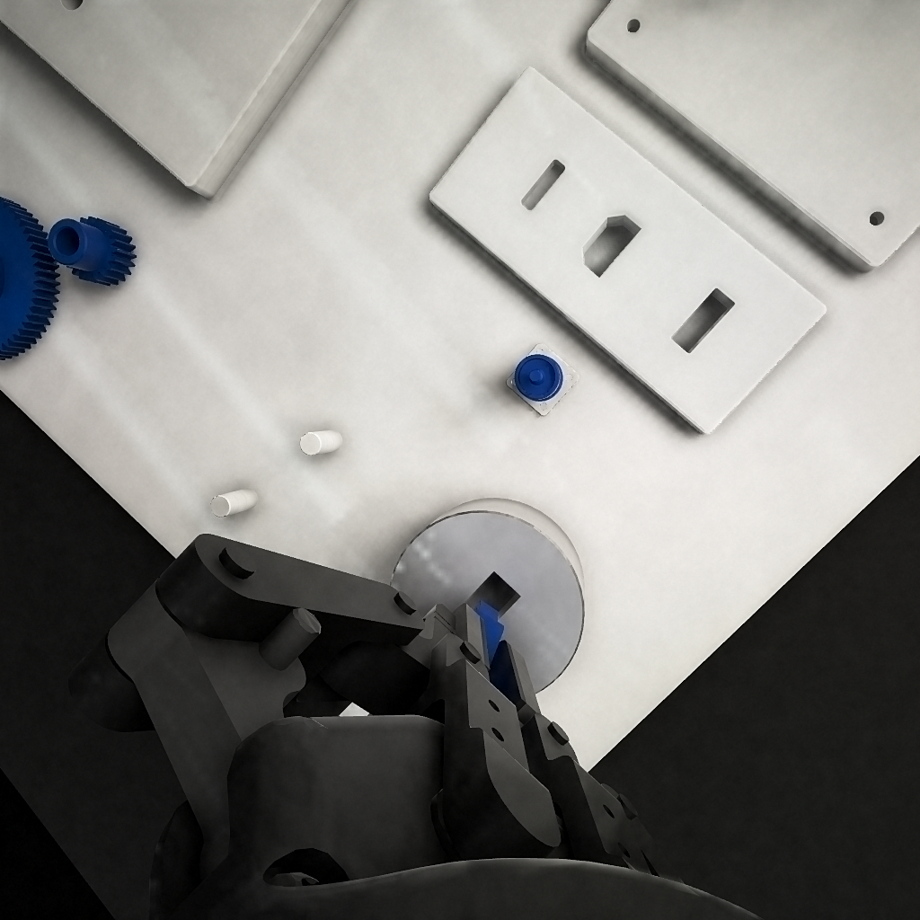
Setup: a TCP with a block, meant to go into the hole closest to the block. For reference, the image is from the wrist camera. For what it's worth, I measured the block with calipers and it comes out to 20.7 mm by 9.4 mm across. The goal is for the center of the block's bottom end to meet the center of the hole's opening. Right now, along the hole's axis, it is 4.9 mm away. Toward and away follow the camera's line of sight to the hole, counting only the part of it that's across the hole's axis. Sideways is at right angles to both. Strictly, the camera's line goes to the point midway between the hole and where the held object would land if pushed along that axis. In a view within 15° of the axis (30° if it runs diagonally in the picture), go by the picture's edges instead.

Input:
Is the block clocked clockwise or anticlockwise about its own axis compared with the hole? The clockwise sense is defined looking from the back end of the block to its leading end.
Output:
Anticlockwise
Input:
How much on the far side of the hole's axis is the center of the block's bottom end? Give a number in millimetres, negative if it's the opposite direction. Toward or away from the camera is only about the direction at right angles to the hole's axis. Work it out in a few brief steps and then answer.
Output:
Leading end at [472, 628], hole at [483, 609]
Gap along the axis ≈ 4.9 mm
Pushed straight in, it lands at [475, 623]
Its miss has a component of 15.8 px further from the camera
Scale that way ≈ 3.14 px/mm
Offset = 15.8 / 3.14 = 5.0 mm
=> +5.0
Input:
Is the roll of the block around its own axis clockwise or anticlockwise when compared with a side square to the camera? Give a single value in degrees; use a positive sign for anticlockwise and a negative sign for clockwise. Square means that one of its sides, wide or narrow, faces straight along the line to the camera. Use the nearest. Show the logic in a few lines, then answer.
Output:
Across its leading end, its midline runs from [463, 622] to [481, 634]
Square to the camera, that would run from [462, 626] to [483, 630]
So it's rolled about 24° clockwise
=> -24
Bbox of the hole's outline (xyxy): [446, 571, 521, 646]
